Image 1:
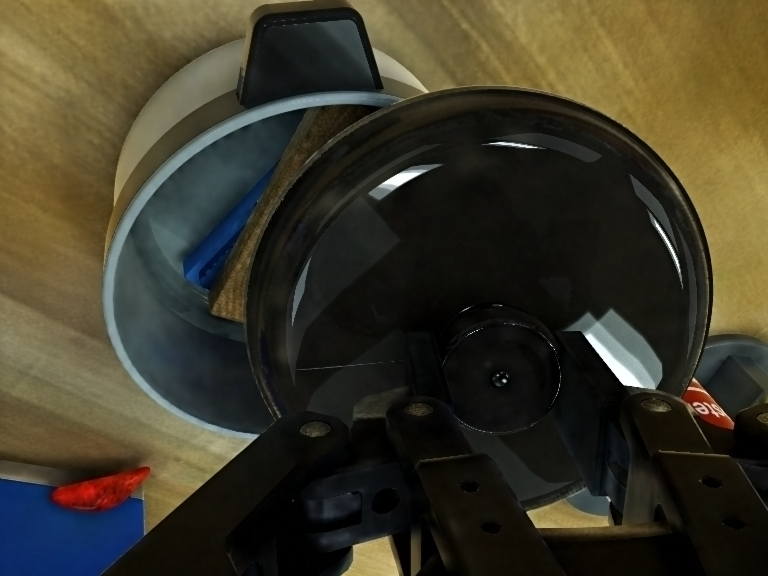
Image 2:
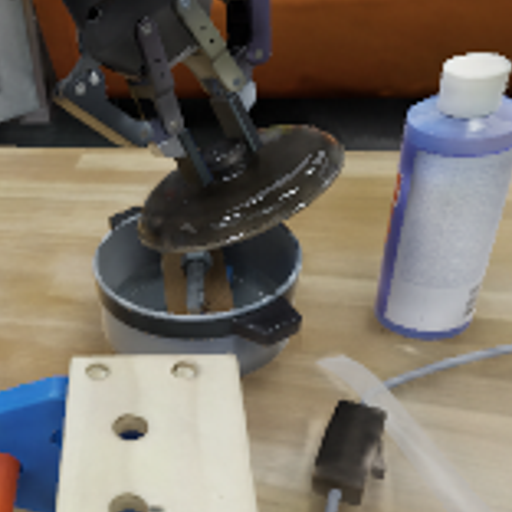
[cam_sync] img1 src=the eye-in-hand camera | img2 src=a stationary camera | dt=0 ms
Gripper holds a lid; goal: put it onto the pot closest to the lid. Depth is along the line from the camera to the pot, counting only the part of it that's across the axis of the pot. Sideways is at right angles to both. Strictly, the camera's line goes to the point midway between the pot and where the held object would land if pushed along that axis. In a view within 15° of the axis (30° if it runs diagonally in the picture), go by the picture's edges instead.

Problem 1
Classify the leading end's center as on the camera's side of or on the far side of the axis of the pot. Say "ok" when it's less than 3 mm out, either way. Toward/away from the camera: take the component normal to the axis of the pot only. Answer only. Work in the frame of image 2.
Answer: Far side
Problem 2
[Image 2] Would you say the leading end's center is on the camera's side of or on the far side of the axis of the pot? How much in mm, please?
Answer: Far side, 26 mm
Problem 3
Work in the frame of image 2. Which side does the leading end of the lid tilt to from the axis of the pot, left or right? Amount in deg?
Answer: Right, 21 degrees
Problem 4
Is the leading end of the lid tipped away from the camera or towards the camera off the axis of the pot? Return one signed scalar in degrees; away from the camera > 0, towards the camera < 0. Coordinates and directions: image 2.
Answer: -5
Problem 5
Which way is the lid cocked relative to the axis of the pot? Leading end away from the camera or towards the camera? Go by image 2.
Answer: Towards
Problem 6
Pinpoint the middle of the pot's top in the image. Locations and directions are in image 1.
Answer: (329, 297)
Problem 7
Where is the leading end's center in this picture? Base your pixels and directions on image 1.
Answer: (476, 321)
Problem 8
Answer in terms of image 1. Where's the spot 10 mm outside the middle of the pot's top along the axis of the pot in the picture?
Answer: (337, 318)
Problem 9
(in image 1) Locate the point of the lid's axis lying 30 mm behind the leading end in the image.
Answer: (496, 375)
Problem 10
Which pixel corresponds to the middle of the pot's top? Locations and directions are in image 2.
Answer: (192, 254)
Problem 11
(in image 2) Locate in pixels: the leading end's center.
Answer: (234, 193)
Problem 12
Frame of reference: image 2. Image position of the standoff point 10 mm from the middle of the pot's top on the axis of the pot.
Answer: (192, 241)
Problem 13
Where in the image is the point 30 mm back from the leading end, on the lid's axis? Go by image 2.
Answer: (215, 153)
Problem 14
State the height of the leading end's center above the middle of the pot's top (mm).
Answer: 28 mm
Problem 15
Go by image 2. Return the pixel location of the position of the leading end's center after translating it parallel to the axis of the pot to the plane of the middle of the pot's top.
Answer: (233, 229)
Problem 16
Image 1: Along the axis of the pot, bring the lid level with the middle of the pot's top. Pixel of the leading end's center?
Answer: (441, 263)
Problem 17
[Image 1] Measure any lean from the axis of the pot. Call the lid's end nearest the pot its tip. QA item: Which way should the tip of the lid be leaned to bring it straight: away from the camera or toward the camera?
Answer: The tip should be leaned 21° toward the camera.
